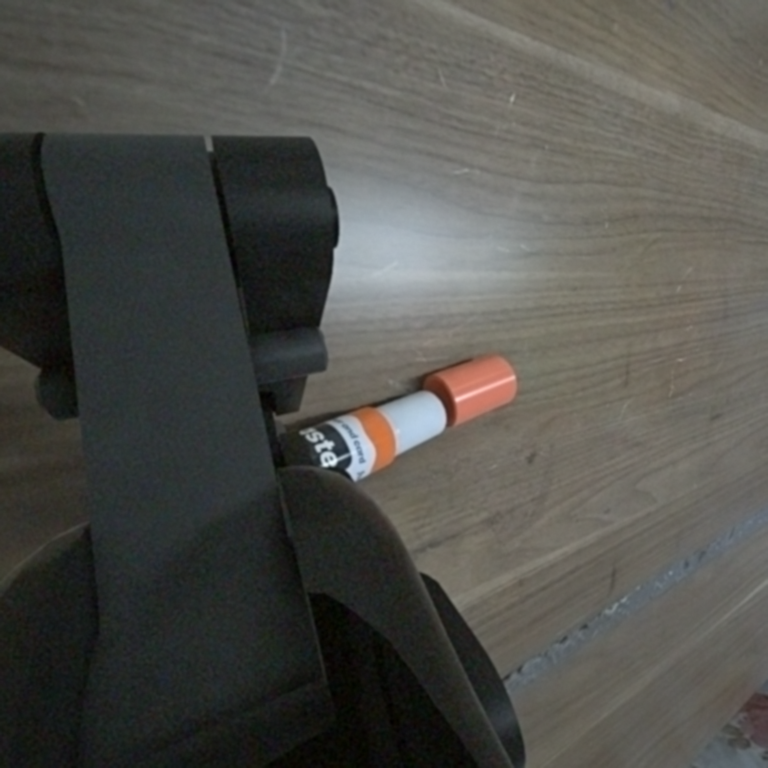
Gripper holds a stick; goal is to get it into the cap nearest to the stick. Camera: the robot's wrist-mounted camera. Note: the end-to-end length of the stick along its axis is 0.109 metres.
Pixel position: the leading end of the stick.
(428, 413)
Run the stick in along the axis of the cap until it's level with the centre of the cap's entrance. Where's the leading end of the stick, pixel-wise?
(438, 408)
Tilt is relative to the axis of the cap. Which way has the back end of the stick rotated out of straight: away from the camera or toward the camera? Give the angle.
Toward the camera, 16°
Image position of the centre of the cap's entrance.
(438, 401)
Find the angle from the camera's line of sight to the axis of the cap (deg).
59 degrees
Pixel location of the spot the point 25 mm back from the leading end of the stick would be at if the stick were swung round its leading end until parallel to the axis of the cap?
(379, 432)
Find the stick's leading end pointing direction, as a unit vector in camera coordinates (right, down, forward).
[0.73, -0.24, 0.64]
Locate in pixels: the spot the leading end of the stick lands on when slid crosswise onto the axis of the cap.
(427, 406)
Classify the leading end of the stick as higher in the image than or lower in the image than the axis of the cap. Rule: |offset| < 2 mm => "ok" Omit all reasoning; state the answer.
lower
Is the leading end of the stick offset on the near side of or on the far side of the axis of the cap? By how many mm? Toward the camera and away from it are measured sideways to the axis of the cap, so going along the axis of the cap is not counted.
far side, 2.4 mm
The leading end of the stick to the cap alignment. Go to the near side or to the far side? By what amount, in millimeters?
near side, 2.4 mm
